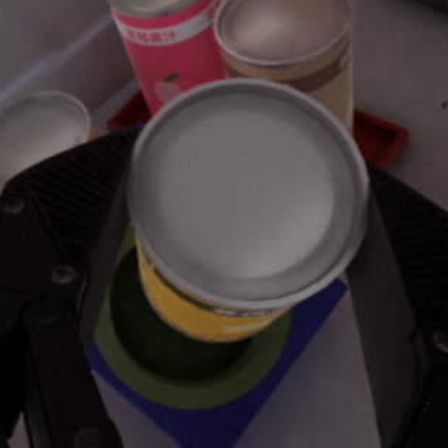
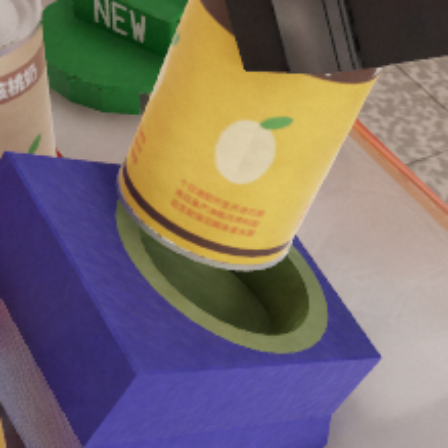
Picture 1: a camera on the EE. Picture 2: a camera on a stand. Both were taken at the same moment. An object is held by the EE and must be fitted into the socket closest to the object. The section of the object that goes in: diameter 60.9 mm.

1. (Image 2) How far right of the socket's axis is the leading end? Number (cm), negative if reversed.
-1.56
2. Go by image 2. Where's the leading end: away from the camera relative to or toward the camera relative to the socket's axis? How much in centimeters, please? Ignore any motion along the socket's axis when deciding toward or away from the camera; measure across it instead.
Away, 0.95 cm
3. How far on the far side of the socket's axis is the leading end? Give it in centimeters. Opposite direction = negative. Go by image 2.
0.95
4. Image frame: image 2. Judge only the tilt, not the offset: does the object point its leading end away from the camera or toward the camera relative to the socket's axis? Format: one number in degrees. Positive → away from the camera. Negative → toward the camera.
3
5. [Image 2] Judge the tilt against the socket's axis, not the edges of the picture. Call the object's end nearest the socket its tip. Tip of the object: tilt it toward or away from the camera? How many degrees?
Toward, 3°
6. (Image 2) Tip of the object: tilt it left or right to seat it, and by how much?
Left by 9°
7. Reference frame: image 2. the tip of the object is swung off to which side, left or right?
right
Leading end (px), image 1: [216, 261]
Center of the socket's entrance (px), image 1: [190, 301]
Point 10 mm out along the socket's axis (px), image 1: [192, 302]
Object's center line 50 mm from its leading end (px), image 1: [229, 228]
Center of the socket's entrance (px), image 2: [227, 261]
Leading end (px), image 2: [205, 209]
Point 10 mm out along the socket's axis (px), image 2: [242, 240]
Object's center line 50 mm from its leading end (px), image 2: [263, 84]
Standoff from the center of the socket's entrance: 0.59 cm
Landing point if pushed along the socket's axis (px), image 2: [197, 222]
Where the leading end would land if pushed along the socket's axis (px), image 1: [214, 262]
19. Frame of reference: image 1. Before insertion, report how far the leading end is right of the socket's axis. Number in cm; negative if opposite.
1.00
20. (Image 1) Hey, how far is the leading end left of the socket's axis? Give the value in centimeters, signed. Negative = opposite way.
-1.00
